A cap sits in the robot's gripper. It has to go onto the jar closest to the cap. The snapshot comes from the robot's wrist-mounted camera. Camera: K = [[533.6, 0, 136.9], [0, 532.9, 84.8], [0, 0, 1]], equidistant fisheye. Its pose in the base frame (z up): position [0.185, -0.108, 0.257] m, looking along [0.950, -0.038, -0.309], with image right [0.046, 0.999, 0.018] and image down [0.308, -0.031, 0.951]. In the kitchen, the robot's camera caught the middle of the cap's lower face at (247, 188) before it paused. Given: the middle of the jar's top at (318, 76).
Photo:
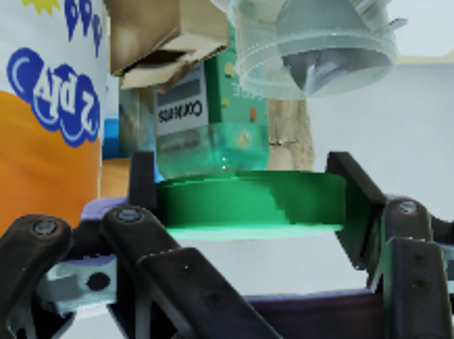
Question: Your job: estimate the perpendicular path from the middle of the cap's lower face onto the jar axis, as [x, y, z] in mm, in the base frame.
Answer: [-0.7, 25.8, 0.0]

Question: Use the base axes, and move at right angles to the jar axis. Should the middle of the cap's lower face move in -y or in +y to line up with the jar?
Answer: +y

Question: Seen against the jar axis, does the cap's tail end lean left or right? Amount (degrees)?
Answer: left, 1 deg

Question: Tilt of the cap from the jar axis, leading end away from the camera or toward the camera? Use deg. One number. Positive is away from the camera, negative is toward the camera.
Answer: 2

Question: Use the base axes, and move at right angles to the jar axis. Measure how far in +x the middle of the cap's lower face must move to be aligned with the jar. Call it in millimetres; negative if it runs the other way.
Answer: -1

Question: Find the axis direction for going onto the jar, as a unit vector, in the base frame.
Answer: [0.00, 0.00, -1.00]

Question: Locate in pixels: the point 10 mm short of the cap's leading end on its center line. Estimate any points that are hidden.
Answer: (247, 221)

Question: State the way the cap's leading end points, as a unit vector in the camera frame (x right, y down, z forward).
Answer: [0.02, -0.94, 0.34]

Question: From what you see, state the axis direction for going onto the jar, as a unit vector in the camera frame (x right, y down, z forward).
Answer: [-0.02, -0.95, 0.31]

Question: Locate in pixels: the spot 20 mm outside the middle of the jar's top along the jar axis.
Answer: (325, 137)

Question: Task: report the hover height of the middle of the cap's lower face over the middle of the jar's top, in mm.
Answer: 34 mm

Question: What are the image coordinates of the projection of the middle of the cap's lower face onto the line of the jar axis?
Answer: (329, 183)

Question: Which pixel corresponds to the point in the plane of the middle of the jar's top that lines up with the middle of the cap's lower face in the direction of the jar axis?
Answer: (239, 79)
